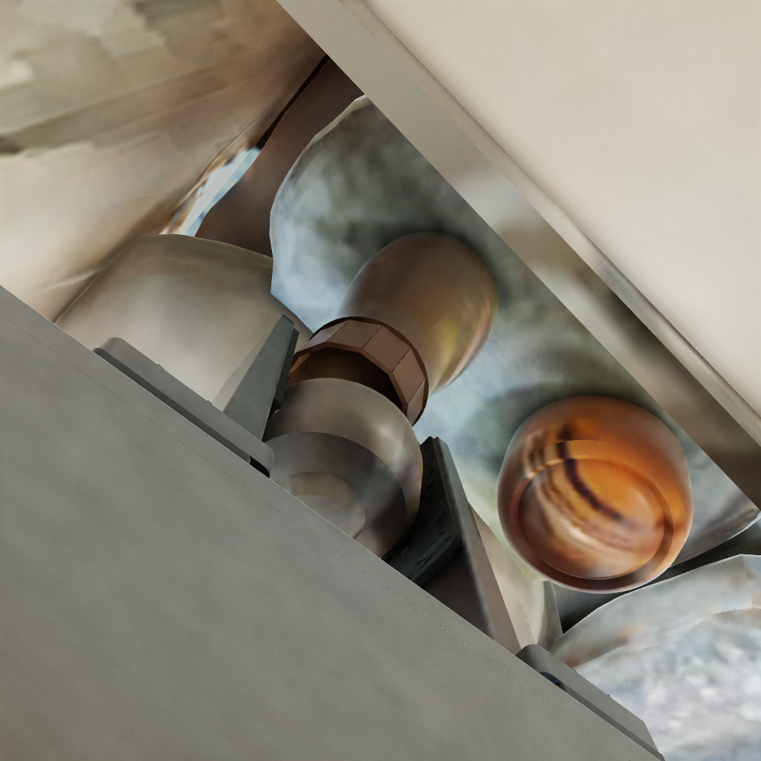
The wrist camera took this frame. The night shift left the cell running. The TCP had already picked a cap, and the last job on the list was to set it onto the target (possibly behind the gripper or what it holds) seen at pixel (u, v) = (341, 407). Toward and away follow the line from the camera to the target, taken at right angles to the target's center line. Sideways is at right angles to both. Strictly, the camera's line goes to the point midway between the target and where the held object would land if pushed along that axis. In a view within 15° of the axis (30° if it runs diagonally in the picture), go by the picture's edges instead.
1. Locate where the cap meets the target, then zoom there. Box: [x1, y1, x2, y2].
[170, 250, 540, 620]
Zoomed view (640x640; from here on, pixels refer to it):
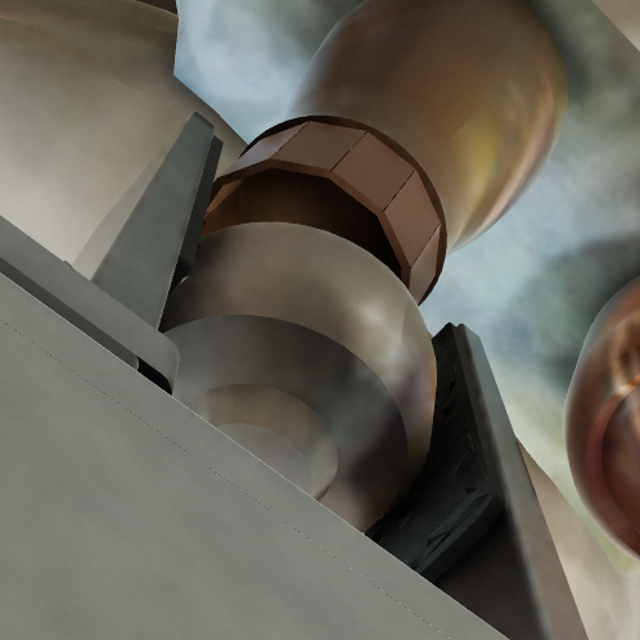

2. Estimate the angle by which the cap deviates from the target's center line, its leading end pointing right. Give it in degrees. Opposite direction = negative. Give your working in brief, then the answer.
Leading end at (283, 351)
20 mm back along its center line: (256, 443)
If it were straight, that would be at (225, 429)
The difference has a component of 33.5 px right
At about 8.13 px/mm, that's 33.5 / 8.13 = 4.1 mm
Its rear end leans asin(4.1 / 20) = 12° that way, so its leading end points left
=> -12

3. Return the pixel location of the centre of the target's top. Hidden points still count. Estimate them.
(295, 273)

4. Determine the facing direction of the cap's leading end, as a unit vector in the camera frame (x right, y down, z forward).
[0.11, -0.48, 0.87]

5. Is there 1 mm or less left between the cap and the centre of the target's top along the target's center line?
no

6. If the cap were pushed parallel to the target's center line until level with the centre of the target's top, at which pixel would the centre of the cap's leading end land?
(331, 287)
